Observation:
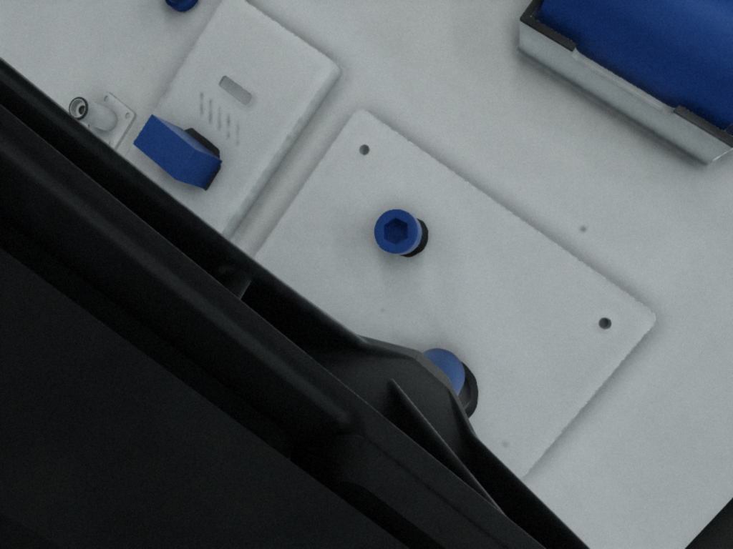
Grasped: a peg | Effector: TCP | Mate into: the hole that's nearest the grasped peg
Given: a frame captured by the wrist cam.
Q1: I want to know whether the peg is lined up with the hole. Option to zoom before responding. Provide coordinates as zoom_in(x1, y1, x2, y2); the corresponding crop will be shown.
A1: zoom_in(330, 260, 510, 440)
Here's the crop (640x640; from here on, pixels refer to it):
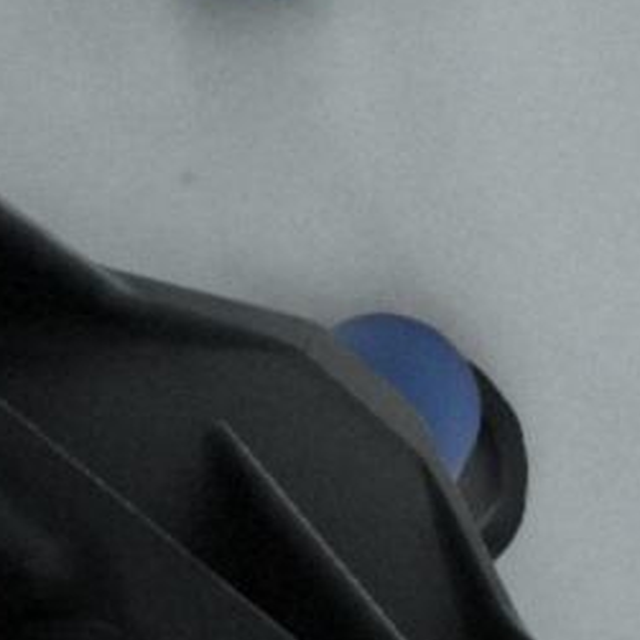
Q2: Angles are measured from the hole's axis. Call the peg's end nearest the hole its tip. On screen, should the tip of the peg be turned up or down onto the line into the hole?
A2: down
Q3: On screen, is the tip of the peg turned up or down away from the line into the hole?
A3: up
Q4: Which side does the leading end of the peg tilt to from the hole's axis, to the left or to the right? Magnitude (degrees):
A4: 3.8 degrees right
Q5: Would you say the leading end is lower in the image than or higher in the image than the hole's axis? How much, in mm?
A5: 6 mm higher
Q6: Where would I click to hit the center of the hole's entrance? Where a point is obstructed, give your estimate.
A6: (401, 466)
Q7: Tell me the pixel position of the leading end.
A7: (388, 402)
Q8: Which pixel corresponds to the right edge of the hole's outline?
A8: (502, 471)
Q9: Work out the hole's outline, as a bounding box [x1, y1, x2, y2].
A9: [304, 366, 502, 564]
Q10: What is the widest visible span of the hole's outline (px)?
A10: 203
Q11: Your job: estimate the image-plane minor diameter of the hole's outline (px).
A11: 190
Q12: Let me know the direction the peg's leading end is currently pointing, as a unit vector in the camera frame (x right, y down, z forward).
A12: [0.33, -0.11, 0.94]
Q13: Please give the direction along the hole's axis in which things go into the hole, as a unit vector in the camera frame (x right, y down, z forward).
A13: [0.27, 0.02, 0.96]
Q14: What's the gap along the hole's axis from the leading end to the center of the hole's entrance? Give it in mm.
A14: Unclear when looking along the axis: roughly 0 to 10 mm. A side view would settle it.
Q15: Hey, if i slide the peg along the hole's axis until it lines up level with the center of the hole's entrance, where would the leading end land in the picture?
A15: (391, 398)
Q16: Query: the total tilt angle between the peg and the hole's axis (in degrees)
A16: 7.9
